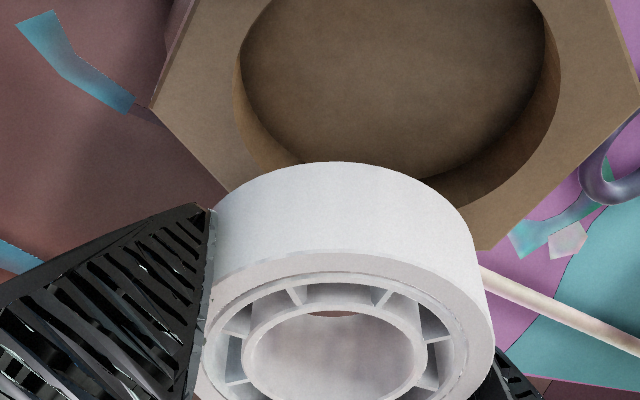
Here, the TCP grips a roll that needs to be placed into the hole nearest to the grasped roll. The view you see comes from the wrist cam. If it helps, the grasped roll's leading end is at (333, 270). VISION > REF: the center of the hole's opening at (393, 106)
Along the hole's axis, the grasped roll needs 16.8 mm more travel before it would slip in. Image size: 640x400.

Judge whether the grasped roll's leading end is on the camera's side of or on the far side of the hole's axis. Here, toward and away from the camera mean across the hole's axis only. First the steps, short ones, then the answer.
Leading end at (333, 270), hole at (393, 106)
Gap along the axis ≈ 16.8 mm
Pushed straight in, it lands at (334, 208)
Its miss has a component of 99.9 px away from the camera
Scale that way ≈ 4.06 px/mm
Offset = 99.9 / 4.06 = 24.6 mm
=> Far side
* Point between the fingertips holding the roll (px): (338, 270)
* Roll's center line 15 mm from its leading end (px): (333, 336)
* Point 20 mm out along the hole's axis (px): (400, 179)
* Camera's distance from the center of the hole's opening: 12.3 cm
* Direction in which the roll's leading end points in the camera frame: [0.01, -0.66, 0.75]
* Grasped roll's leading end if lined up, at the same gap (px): (398, 166)
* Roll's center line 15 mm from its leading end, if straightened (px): (331, 337)
